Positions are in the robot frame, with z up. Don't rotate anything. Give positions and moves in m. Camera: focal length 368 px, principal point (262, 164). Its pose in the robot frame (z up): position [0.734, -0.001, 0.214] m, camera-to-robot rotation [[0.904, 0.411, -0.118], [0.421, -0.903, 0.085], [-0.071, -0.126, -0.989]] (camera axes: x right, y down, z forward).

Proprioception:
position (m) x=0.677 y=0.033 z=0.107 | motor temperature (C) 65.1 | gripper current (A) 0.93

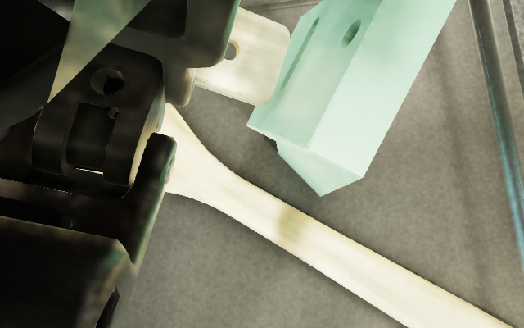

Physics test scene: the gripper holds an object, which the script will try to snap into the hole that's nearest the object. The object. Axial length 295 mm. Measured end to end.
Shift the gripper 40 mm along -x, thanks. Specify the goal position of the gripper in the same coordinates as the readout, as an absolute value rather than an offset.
x=0.637 y=0.033 z=0.107

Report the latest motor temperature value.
65.1 C
